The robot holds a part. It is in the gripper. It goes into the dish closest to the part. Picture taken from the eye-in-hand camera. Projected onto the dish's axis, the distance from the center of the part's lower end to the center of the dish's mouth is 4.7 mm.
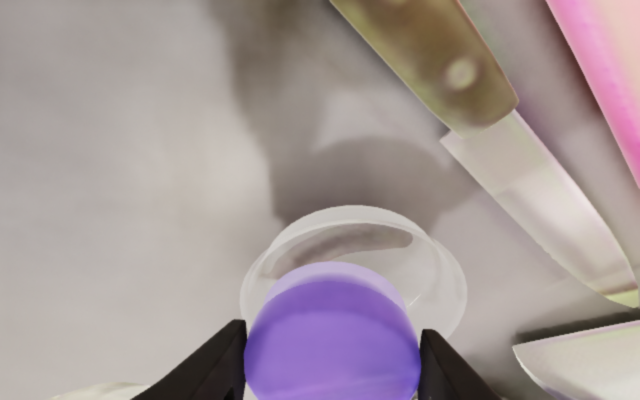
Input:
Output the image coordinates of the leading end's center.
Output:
(333, 320)
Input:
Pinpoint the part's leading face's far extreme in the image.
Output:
(337, 372)
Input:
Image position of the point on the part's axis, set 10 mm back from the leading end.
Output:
(332, 348)
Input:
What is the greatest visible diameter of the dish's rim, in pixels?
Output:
213
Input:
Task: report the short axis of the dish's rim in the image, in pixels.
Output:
146
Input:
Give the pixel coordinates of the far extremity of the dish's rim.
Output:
(355, 371)
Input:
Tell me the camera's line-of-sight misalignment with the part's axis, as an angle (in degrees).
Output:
41.7
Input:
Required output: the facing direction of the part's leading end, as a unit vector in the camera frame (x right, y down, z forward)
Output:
[0.06, -0.47, 0.88]
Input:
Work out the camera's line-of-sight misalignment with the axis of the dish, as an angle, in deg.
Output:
48.3
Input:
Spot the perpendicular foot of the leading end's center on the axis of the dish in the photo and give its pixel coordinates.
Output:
(354, 320)
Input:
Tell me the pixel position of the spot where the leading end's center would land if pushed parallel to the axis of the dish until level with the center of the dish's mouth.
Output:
(333, 306)
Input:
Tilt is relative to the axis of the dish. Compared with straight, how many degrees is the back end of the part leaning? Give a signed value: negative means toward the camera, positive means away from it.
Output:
-8.2°
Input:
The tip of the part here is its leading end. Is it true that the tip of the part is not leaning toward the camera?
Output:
Yes
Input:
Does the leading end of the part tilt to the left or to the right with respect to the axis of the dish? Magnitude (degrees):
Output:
3.4 deg right
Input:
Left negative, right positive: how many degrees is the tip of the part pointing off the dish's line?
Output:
3.4°
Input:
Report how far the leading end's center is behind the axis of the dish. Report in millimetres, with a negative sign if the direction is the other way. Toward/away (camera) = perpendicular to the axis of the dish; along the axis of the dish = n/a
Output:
-0.5
